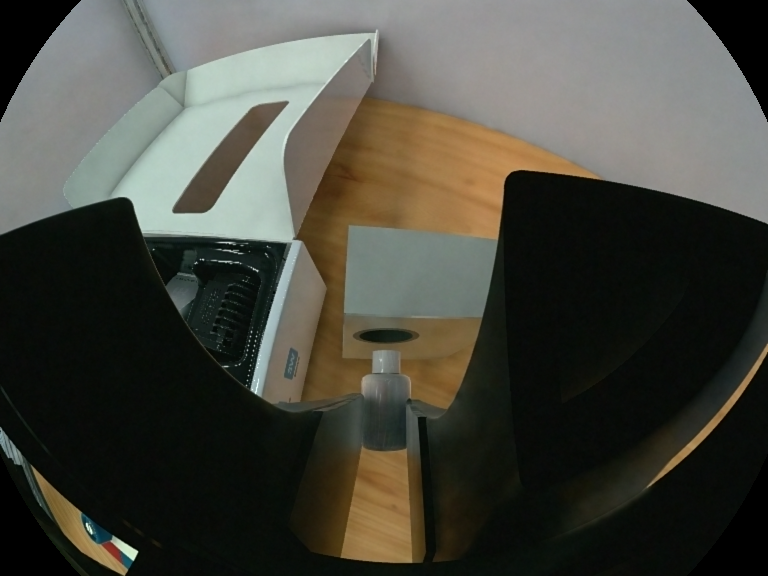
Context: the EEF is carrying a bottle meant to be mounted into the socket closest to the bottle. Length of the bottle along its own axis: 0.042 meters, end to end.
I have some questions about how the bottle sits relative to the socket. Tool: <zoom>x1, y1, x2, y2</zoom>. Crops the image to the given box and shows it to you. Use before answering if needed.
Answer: <zoom>340, 280, 520, 460</zoom>
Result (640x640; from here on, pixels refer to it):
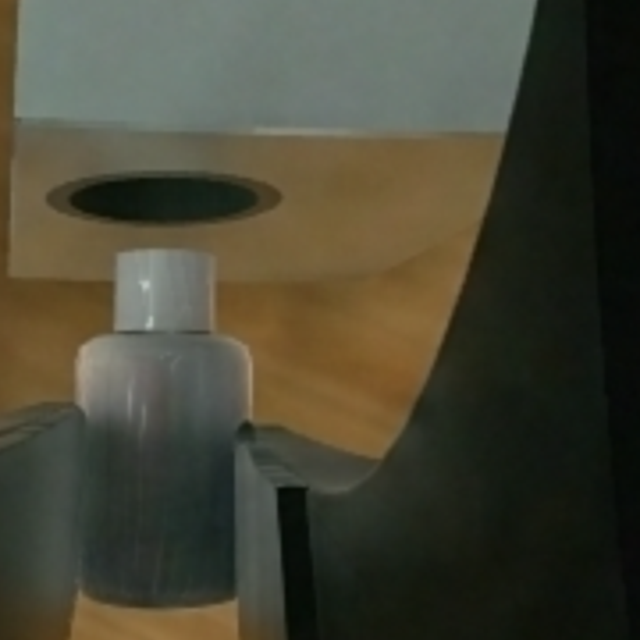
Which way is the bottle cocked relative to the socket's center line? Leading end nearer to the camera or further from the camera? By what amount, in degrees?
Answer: 4° nearer
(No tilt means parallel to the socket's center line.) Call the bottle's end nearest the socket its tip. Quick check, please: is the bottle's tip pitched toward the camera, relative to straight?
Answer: Yes
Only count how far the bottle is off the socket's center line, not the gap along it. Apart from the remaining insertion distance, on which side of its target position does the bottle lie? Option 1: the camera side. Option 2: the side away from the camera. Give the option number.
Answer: 2
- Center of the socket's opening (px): [164, 201]
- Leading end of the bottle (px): [164, 255]
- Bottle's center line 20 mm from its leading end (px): [164, 421]
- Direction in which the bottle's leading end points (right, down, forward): [0.01, -0.94, 0.34]
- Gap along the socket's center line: 0.57 cm
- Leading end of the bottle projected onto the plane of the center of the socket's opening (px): [164, 209]
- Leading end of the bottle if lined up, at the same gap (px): [164, 248]
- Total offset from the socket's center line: 0.40 cm
